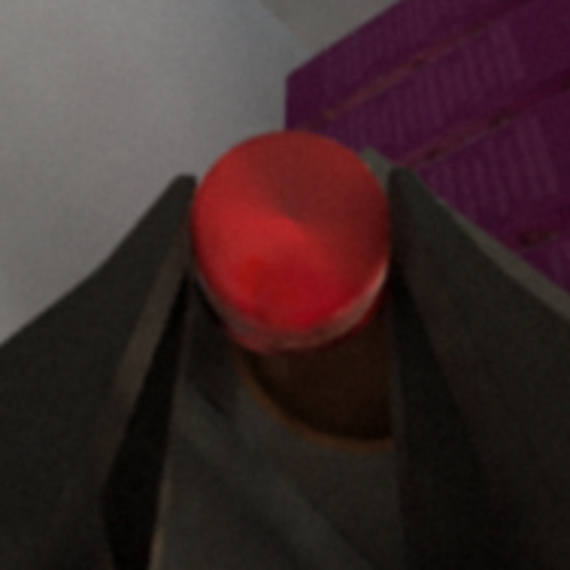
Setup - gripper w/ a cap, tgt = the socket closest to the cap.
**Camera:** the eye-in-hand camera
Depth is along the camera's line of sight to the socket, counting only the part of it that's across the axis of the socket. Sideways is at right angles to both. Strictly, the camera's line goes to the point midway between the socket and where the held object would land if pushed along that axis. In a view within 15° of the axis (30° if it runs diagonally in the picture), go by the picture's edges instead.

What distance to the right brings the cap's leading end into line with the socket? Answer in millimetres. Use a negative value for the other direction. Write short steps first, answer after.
Leading end at (289, 259), socket at (342, 338)
Gap along the axis ≈ 17.2 mm
Pushed straight in, it lands at (267, 316)
Its miss has a component of 77.1 px to the left
Scale that way ≈ 5.58 px/mm
Offset = 77.1 / 5.58 = 13.8 mm
=> 13.8
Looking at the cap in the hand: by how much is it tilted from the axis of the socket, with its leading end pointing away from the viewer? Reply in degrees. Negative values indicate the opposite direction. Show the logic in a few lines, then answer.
Leading end at (289, 259)
20 mm back along its center line: (290, 223)
If it were straight, that would be at (320, 177)
The difference has a component of 43.9 px toward the viewer
At about 4.82 px/mm, that's 43.9 / 4.82 = 9.1 mm
Its back end leans asin(9.1 / 20) = 27° that way, so its leading end points away from the viewer
=> 27
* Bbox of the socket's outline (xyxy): [237, 254, 445, 439]
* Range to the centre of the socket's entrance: 15.1 cm
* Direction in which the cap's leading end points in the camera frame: [0.05, 0.37, 0.93]
